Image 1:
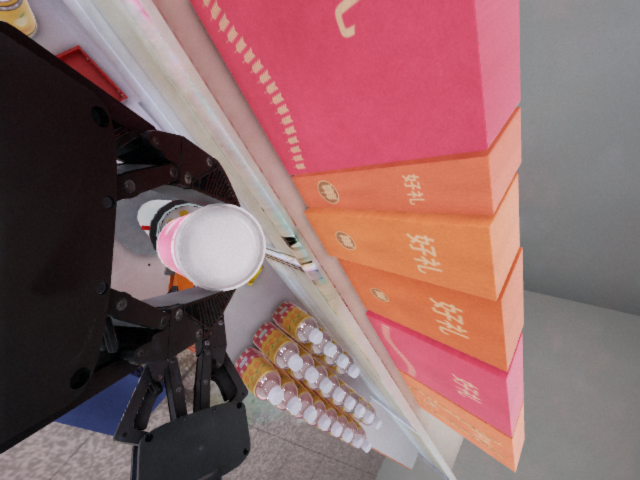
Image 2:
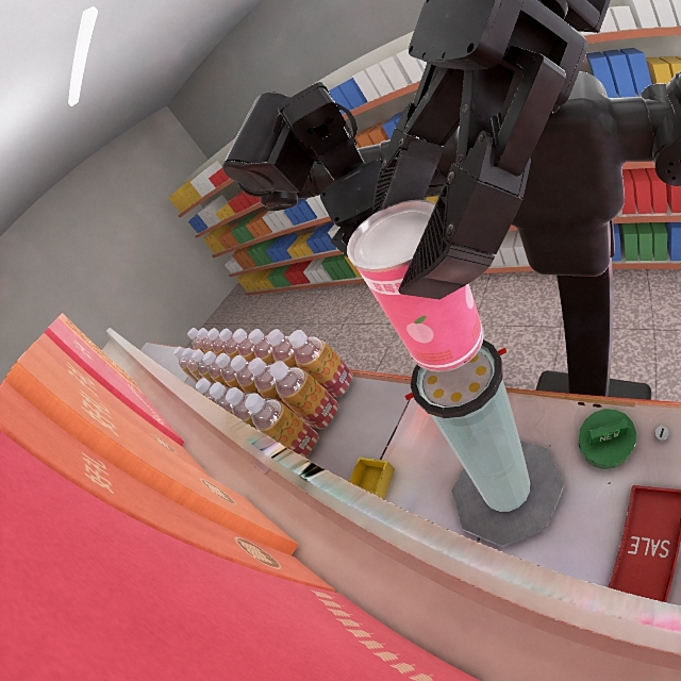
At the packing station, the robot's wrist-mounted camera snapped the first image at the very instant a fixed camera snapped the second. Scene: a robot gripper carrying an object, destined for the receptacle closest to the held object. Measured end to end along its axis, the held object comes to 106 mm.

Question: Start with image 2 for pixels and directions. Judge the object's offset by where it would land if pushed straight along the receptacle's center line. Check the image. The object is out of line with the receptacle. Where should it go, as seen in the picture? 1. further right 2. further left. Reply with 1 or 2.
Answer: 2
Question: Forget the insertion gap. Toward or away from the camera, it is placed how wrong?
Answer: Too far away from the camera
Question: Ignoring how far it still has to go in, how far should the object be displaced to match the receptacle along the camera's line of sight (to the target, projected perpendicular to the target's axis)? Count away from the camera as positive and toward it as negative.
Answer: -10 mm
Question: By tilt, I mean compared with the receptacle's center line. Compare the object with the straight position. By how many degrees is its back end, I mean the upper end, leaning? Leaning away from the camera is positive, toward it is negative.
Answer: -8°
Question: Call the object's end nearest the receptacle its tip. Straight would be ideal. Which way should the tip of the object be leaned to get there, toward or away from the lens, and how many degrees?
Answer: Toward the lens, 8°
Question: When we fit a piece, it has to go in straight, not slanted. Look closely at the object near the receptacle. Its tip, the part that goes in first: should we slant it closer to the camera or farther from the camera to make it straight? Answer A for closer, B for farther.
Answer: A
